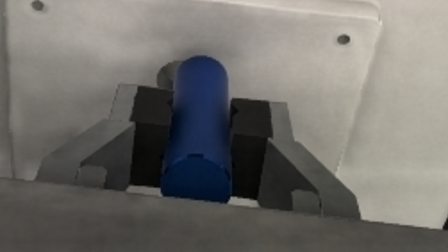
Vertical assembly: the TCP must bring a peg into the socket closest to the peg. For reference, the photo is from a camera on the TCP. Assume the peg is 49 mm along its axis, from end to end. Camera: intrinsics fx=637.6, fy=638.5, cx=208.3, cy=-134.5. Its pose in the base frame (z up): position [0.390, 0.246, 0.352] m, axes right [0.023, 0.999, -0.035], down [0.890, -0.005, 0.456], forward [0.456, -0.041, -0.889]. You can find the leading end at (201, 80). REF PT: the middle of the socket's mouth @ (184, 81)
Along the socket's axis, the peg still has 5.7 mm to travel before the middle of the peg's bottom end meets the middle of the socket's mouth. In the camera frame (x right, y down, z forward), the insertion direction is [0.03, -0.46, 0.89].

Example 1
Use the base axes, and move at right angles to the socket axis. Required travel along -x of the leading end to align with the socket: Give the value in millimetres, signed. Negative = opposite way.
-6.5
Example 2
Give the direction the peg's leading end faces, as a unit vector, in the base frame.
[0.31, -0.03, -0.95]
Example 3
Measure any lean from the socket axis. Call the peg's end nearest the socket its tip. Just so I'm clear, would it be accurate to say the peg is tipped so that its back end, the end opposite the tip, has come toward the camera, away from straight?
Yes
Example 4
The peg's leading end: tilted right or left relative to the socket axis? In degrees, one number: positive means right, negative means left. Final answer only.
0
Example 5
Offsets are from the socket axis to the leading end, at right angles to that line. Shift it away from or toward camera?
Away
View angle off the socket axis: 46°
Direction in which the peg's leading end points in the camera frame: [0.01, -0.16, 0.99]
